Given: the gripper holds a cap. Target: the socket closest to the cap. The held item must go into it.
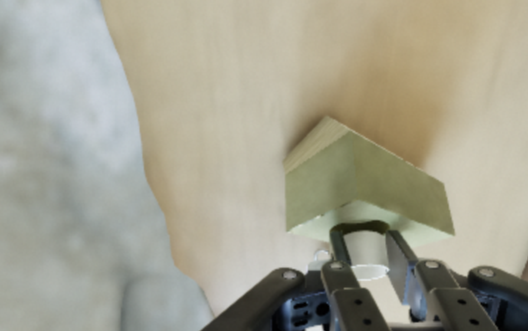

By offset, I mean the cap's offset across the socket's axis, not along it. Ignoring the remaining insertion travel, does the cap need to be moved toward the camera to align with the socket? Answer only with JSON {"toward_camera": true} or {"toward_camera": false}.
{"toward_camera": true}

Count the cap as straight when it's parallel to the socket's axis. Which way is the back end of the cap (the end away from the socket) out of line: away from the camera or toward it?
Toward it

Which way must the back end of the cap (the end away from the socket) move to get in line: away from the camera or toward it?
Away from the camera
